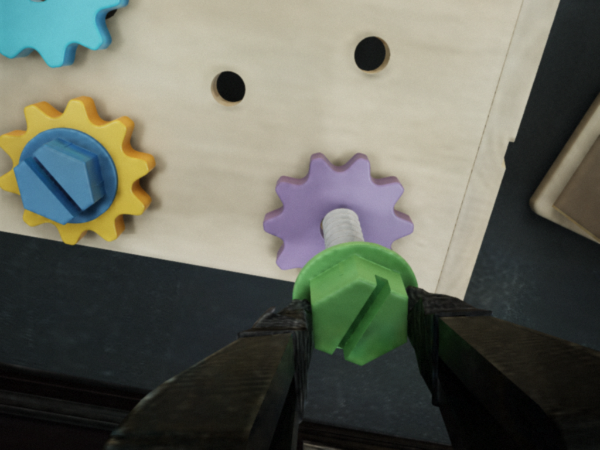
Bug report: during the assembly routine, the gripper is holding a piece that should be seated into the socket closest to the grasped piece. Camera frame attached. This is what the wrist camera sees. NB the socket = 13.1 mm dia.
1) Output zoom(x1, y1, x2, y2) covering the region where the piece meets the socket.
zoom(240, 160, 380, 300)
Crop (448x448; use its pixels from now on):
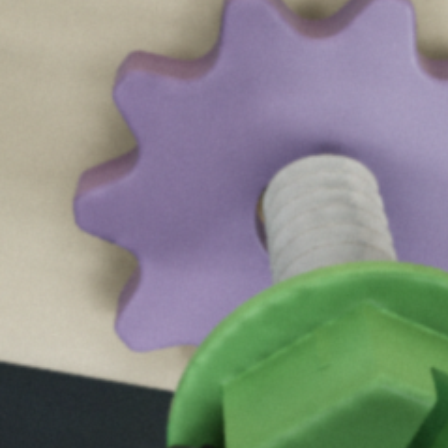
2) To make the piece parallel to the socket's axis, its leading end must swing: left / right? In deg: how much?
right, 1°
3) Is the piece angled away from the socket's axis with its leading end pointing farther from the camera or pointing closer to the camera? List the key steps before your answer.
Leading end at (326, 194)
30 mm back along its center line: (354, 335)
If it were straight, that would be at (343, 302)
The difference has a component of 34.9 px farther from the camera
At about 9.81 px/mm, that's 34.9 / 9.81 = 3.6 mm
Its rear end leans asin(3.6 / 30) = 7° that way, so its leading end points closer to the camera
=> closer
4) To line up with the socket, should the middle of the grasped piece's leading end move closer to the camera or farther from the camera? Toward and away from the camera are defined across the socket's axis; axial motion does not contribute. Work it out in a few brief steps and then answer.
Leading end at (326, 194), socket at (313, 218)
Gap along the axis ≈ 4.1 mm
Pushed straight in, it lands at (324, 181)
Its miss has a component of 35.2 px closer to the camera
Scale that way ≈ 8.4 px/mm
Offset = 35.2 / 8.4 = 4.2 mm
=> farther
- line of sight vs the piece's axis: 27°
